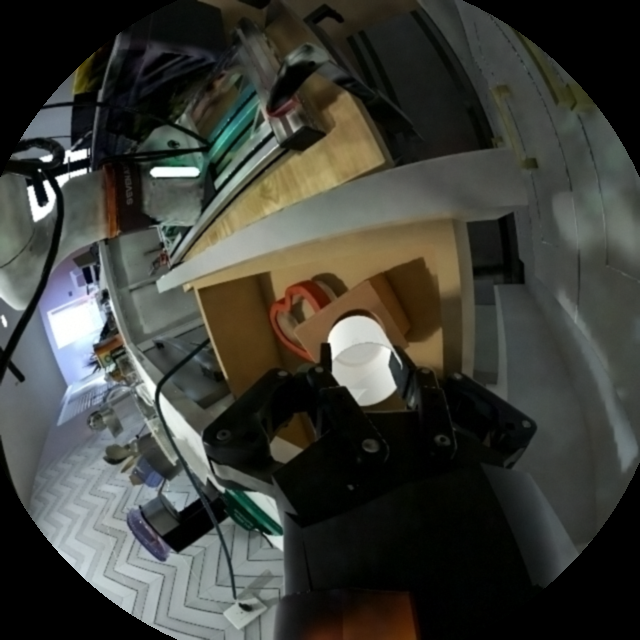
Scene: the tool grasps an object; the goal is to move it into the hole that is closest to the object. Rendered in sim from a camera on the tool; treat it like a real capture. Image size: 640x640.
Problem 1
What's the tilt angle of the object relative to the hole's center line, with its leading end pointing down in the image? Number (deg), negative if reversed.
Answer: -14
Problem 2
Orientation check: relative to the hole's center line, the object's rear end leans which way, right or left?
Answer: left
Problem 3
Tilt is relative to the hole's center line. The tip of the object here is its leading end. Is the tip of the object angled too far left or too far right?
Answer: Too far right
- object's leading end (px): [356, 341]
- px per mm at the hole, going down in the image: 1.2
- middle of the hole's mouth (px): [358, 337]
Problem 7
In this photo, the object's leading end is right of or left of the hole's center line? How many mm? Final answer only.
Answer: 4 mm left
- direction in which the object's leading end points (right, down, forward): [0.02, -0.36, 0.93]
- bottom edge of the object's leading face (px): [354, 365]
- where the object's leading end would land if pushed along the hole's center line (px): [354, 339]
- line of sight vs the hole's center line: 16 degrees
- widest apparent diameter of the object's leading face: 56 px
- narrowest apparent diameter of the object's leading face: 49 px
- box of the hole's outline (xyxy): [329, 309, 386, 364]
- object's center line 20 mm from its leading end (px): [359, 354]
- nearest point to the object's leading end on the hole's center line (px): [360, 340]
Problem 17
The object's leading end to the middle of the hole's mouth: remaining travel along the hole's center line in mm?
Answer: Unclear from this far: about 0 to 20 mm. A closer look would help.
